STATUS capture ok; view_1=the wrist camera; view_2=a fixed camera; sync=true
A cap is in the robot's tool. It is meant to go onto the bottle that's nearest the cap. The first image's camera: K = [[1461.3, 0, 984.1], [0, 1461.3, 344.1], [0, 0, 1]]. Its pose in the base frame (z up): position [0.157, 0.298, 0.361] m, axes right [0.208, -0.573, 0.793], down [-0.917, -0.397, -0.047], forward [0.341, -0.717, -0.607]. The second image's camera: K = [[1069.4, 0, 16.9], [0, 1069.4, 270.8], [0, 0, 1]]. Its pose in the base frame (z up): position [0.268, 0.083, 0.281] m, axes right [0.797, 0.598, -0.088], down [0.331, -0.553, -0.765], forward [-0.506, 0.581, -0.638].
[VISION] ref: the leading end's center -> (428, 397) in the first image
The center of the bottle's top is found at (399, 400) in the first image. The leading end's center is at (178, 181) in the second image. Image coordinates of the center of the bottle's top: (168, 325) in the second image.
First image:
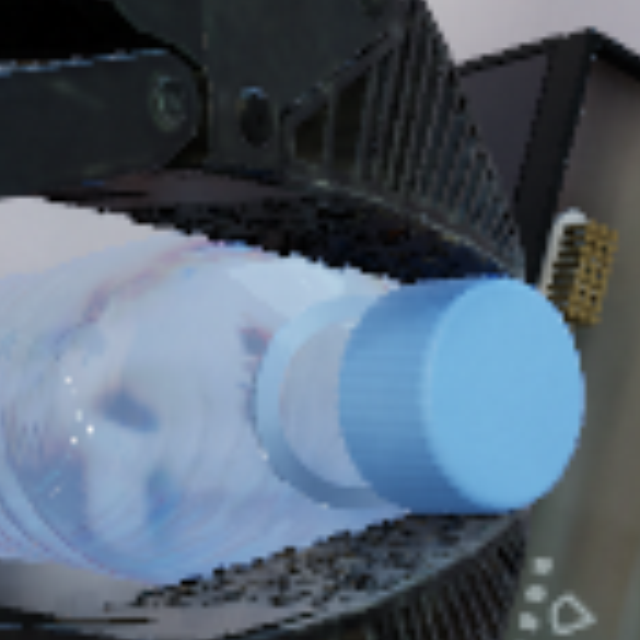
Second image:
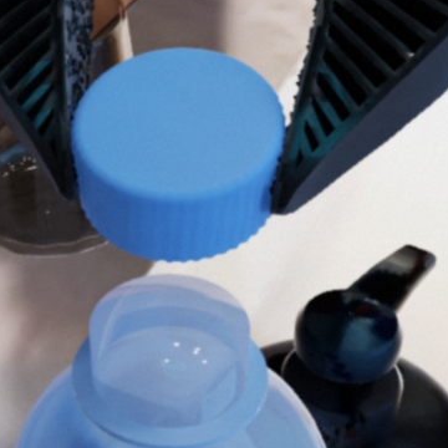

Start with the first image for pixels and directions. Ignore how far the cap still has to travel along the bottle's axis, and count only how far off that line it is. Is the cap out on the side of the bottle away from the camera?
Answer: No

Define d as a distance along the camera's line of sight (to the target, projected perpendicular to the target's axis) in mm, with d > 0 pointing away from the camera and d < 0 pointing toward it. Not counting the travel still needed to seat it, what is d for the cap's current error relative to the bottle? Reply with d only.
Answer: -8.8
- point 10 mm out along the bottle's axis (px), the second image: (169, 277)
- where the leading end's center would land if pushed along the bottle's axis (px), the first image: (341, 401)

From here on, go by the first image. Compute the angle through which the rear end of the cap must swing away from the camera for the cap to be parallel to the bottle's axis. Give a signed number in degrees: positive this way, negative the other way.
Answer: -15
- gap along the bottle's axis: 21.6 mm
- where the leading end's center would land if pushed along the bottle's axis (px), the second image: (177, 289)
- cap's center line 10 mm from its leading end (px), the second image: (176, 136)
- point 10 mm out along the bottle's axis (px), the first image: (438, 399)
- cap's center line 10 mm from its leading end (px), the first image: (488, 394)

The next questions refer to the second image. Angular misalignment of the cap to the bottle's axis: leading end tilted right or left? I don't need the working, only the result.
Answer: right

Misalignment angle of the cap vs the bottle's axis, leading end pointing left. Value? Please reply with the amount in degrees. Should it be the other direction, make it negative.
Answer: -2
